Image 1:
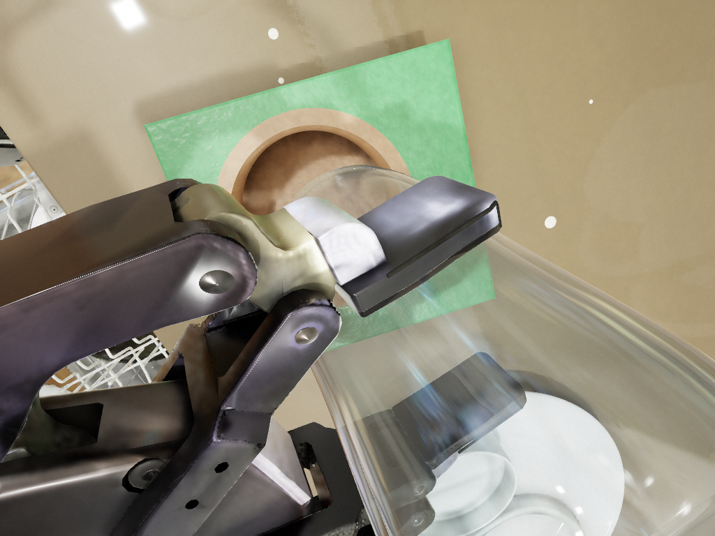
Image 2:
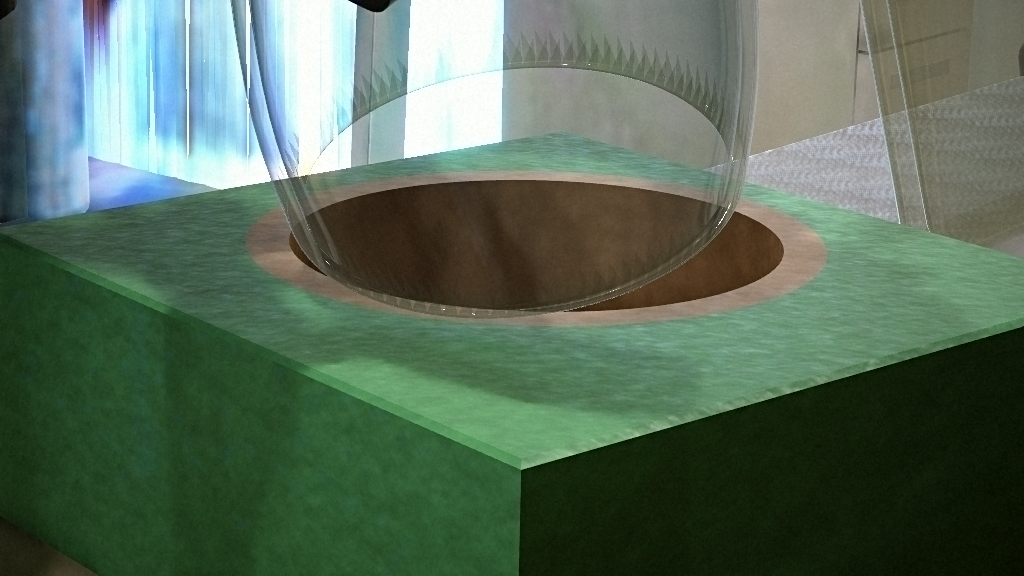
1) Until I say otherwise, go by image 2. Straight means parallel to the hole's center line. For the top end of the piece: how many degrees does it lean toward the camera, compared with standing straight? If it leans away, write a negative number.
+20°
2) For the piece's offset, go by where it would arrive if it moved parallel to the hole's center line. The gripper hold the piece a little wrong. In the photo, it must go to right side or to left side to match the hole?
Right side
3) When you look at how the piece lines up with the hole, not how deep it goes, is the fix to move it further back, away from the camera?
Yes
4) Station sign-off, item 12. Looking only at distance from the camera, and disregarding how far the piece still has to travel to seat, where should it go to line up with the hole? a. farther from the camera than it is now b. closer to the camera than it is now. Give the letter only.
a
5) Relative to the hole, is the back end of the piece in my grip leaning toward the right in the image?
No
